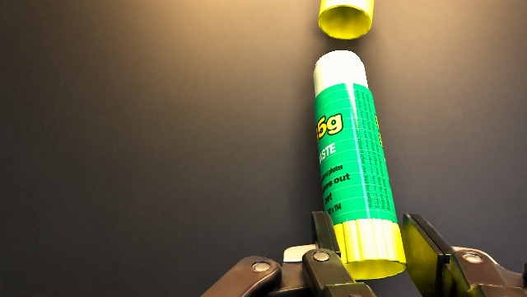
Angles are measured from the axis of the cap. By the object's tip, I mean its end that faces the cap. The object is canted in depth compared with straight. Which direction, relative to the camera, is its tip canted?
Away from the camera

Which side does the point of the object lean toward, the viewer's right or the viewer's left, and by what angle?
The viewer's left, 12°

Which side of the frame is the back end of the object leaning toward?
Right

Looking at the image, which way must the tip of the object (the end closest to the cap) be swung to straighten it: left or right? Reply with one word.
right
